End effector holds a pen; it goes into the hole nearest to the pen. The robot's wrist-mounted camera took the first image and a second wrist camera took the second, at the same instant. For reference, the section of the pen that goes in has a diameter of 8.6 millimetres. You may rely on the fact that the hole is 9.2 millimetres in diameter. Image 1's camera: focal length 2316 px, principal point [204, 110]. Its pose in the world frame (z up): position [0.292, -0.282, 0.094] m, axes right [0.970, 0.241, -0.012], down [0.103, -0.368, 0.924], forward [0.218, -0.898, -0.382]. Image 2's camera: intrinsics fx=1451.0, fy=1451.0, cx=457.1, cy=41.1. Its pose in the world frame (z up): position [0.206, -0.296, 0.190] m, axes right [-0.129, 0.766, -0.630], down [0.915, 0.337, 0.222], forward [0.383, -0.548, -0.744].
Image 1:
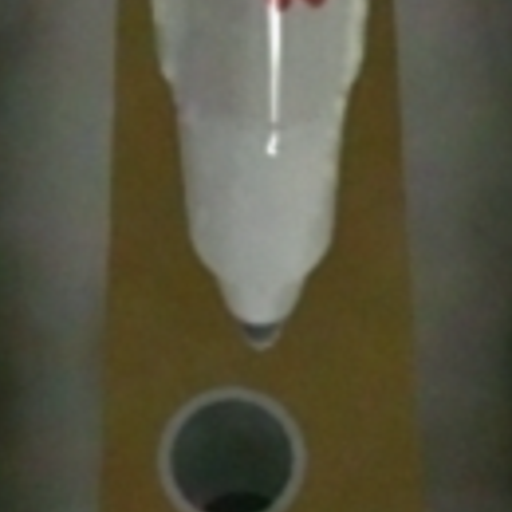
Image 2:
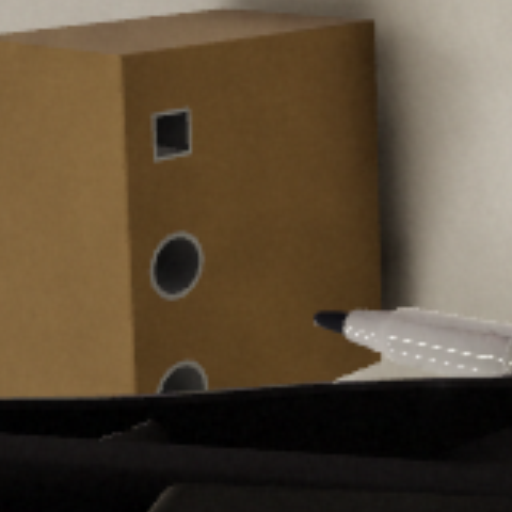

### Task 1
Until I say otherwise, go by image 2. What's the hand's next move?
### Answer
Swing the pen's back end 3 degrees toward the bottom of the picture and 6 degrees toward the viewer, pivoting on its leading end. Move the pen 0.23 cm toward the top of the picture and 0.15 cm toward the viewer. Then guide it straight in.
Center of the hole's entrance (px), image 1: [231, 459]
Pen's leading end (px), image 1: [261, 337]
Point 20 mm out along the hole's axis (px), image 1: [223, 386]
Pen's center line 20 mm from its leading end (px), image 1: [260, 192]
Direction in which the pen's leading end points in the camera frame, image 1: [0.02, 0.48, 0.87]
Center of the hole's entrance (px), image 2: [177, 265]
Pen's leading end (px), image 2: [314, 317]
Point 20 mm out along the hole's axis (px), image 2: [261, 287]
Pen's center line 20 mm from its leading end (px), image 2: [426, 339]
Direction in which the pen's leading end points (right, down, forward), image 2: [-0.84, -0.06, 0.54]
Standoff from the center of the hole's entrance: 3.10 cm
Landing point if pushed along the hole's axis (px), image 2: [179, 281]
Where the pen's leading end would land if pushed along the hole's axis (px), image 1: [267, 458]
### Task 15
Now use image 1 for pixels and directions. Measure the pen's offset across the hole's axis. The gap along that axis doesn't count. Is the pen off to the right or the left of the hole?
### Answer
It's off to the right.
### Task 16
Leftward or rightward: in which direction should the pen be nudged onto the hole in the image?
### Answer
Leftward
